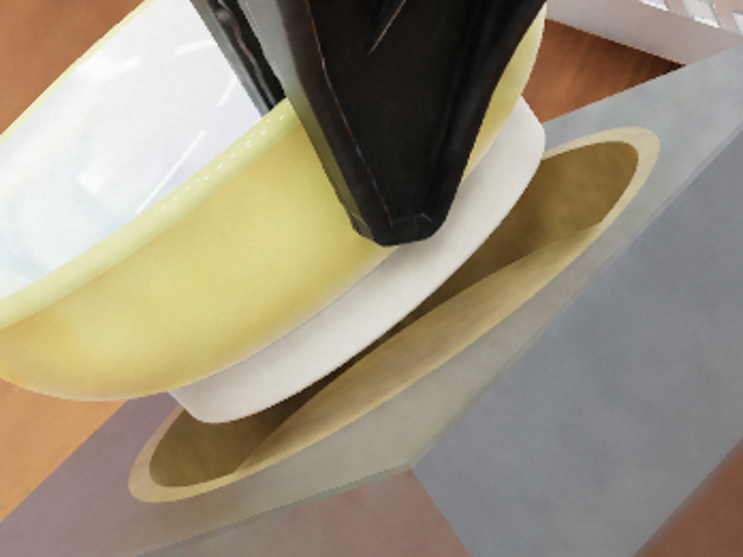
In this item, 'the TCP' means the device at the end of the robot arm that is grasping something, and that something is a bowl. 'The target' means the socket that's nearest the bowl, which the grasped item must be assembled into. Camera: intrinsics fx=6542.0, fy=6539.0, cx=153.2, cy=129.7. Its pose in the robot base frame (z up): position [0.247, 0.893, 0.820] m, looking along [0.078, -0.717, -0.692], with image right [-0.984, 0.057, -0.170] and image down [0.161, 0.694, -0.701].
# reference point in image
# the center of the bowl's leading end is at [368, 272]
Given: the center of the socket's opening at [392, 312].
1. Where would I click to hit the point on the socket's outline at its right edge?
[634, 146]
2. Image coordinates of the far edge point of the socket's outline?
[358, 262]
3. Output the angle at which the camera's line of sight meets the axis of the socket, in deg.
78 degrees
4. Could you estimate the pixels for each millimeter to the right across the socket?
6.6
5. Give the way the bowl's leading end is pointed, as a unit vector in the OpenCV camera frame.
[0.63, 0.75, 0.21]
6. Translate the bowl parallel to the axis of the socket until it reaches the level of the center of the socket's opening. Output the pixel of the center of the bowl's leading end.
[398, 315]
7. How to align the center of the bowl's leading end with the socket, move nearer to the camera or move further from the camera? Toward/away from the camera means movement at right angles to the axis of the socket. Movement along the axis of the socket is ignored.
Further
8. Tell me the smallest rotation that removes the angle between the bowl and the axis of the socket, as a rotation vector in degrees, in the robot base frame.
[3, -4, -4]
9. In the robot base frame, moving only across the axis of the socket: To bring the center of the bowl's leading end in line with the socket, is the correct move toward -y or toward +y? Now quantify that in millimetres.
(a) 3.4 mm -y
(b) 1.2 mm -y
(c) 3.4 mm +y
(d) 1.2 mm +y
a
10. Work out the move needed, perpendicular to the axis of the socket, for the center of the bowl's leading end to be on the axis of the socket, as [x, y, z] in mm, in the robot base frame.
[1.0, -3.4, -2.6]
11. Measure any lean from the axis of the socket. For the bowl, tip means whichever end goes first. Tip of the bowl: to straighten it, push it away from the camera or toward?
Toward
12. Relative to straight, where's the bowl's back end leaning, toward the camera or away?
It's leaning toward the camera.
